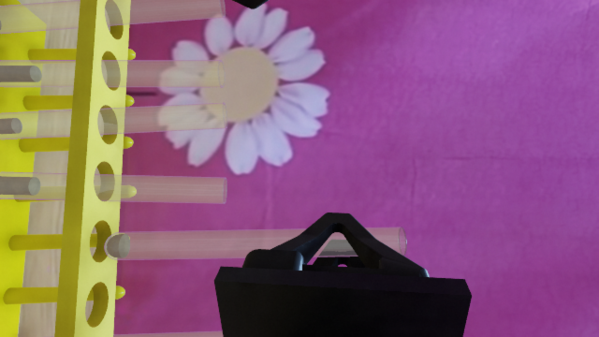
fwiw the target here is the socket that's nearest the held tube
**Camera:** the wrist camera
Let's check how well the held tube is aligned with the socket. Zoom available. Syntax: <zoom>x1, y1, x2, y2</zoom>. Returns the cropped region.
<zoom>80, 190, 210, 320</zoom>
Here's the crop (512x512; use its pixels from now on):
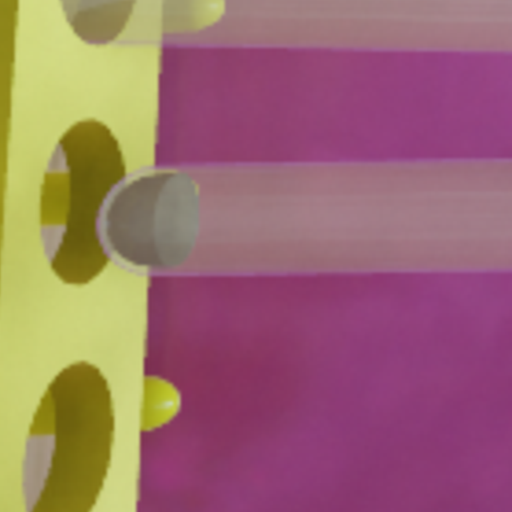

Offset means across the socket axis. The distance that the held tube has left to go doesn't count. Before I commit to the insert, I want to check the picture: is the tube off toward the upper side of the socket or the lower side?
It's off toward the lower side in the picture.

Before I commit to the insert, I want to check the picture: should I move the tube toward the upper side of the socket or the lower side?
Move it toward the upper side in the picture.

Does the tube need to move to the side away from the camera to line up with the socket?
No

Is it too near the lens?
No

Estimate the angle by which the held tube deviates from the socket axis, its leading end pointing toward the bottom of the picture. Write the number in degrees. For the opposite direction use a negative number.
-1
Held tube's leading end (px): (105, 221)
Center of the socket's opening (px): (85, 201)
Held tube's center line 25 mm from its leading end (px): (285, 218)
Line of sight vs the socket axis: 62°
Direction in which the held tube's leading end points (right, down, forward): [-1.00, 0.02, 0.02]
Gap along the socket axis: 2.0 mm
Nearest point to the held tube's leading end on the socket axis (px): (100, 200)
